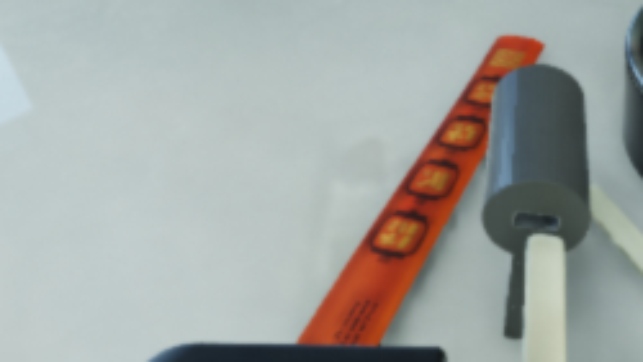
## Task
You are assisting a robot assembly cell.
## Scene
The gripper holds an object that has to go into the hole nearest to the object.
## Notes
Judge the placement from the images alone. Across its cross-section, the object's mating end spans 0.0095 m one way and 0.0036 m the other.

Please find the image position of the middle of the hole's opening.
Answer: (536, 221)

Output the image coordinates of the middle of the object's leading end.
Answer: (545, 237)

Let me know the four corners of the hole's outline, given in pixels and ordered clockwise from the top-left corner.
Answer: (515, 212), (559, 216), (556, 231), (513, 226)

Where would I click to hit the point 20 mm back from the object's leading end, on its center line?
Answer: (544, 305)

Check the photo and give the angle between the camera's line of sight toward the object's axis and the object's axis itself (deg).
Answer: 52

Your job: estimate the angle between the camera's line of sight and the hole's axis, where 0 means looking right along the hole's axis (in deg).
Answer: 45

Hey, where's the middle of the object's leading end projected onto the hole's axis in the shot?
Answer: (536, 231)

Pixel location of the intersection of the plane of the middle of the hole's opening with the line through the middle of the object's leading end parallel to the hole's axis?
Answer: (545, 227)

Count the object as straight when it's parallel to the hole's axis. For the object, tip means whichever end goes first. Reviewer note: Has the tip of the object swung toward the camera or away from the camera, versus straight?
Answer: The tip has swung 6° toward the camera.

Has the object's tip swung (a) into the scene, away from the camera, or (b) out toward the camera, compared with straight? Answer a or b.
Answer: b
